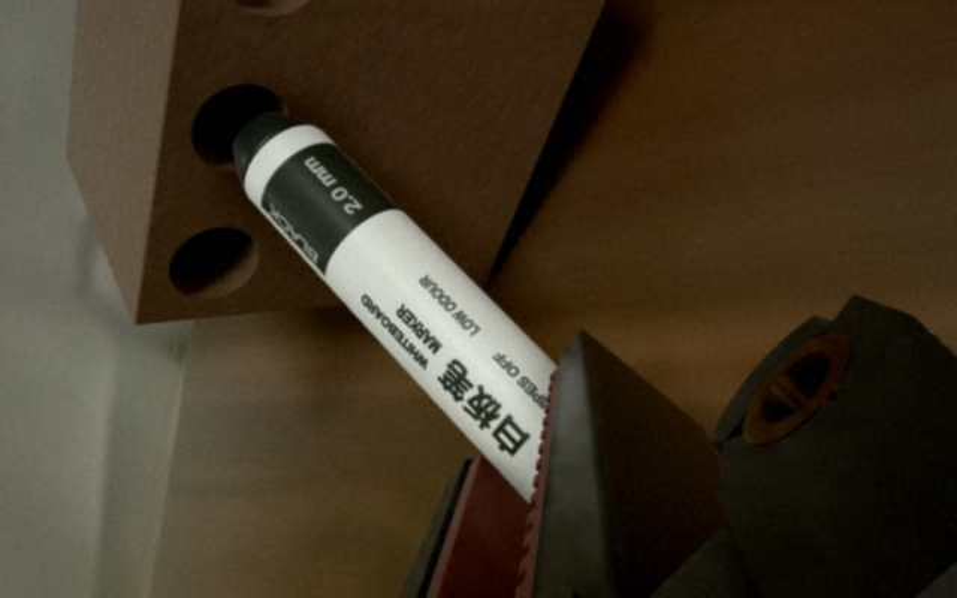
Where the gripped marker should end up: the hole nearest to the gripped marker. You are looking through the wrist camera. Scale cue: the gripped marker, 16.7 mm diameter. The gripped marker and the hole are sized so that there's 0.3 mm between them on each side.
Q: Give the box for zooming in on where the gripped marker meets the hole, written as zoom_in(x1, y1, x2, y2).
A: zoom_in(150, 10, 490, 350)
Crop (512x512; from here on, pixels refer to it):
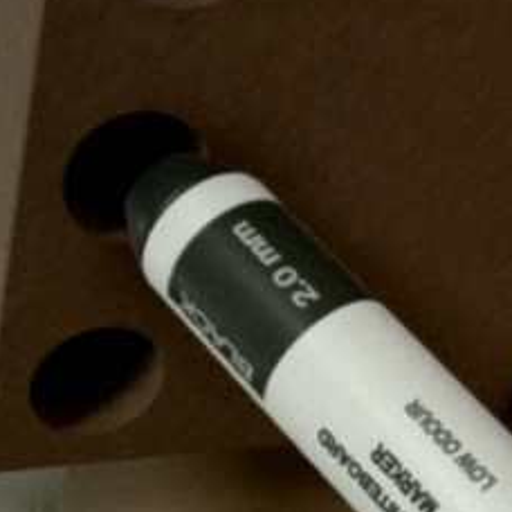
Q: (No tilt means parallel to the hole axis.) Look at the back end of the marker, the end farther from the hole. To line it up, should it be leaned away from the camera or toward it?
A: Toward it
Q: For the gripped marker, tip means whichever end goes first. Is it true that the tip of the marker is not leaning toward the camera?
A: No
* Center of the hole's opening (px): [138, 180]
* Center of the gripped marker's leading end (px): [164, 189]
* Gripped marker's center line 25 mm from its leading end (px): [300, 332]
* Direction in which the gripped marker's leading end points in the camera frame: [-0.67, -0.67, 0.32]
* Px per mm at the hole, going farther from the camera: 7.4
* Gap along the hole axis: 4 mm
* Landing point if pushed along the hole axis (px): [152, 171]
